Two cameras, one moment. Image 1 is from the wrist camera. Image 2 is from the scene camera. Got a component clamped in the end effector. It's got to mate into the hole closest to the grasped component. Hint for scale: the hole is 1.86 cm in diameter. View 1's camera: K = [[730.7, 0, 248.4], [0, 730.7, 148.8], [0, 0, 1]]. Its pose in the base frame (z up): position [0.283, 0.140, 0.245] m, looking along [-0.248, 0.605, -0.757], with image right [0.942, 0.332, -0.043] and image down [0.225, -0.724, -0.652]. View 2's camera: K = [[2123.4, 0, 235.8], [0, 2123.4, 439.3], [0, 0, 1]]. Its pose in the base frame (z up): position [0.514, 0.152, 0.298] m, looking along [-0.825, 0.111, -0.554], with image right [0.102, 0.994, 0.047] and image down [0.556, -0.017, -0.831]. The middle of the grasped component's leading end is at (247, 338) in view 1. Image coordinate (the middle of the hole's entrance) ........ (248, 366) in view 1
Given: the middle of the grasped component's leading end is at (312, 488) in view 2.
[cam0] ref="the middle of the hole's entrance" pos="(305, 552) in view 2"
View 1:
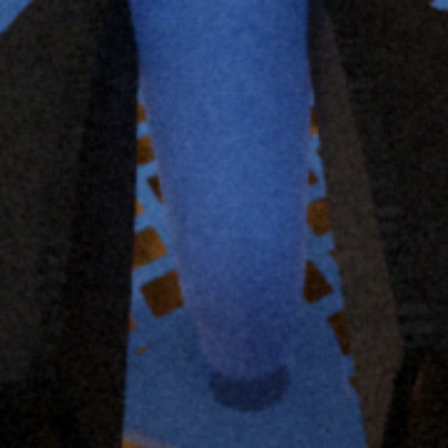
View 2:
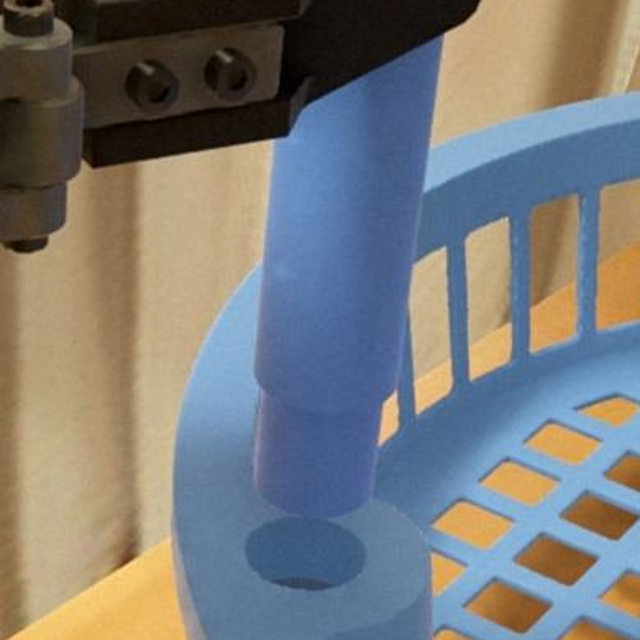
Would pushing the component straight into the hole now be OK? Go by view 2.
Yes. It's lined up and straight, so slide it straight in.
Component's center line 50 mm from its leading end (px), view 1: (233, 169)
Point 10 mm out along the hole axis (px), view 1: (246, 344)
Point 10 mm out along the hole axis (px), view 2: (309, 499)
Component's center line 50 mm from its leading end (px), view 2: (346, 189)
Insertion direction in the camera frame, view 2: [-0.05, 0.83, 0.55]
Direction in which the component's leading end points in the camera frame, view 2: [-0.07, 0.83, 0.55]
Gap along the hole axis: 12.2 mm
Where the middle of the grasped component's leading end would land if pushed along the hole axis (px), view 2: (307, 553)
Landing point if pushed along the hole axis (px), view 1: (250, 365)
